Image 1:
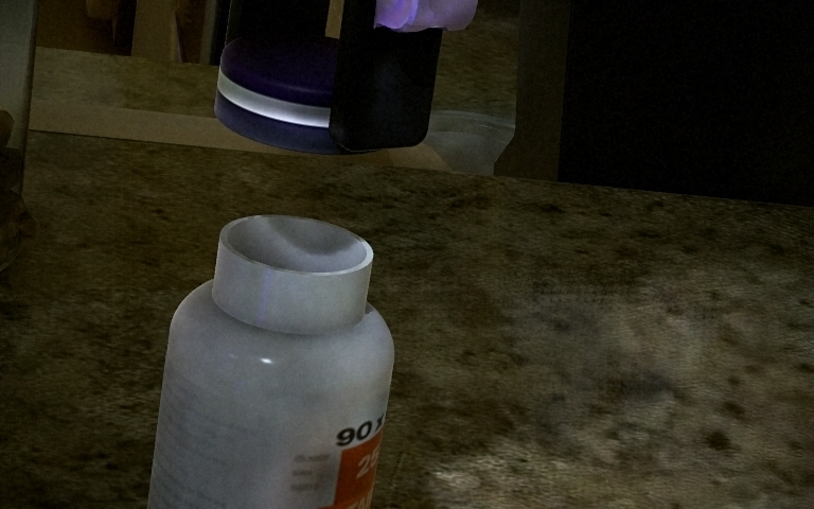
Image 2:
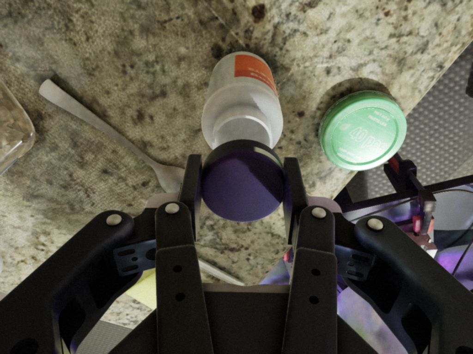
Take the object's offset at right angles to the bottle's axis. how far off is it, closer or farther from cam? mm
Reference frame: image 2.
farther, 2.0 mm
